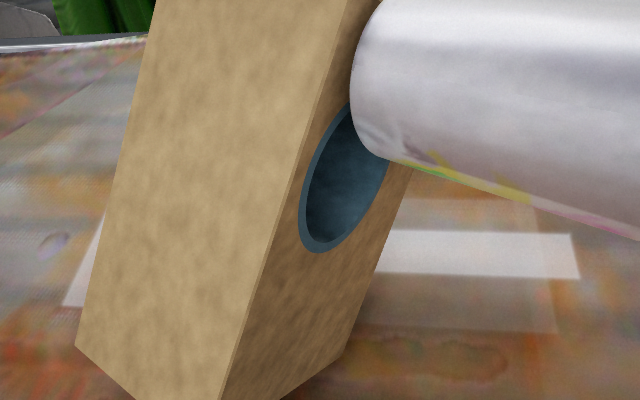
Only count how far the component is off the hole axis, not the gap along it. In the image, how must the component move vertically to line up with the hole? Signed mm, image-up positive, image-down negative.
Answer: -27.6 mm
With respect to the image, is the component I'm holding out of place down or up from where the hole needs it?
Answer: up
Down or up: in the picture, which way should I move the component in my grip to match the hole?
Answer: down
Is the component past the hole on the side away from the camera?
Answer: No
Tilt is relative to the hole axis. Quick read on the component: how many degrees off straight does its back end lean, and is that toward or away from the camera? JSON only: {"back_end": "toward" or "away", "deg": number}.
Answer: {"back_end": "toward", "deg": 12}
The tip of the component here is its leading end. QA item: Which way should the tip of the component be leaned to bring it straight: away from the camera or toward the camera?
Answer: The tip should be leaned 12° toward the camera.
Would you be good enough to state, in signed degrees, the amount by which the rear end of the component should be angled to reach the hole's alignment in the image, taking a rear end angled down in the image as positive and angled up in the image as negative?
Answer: +4°
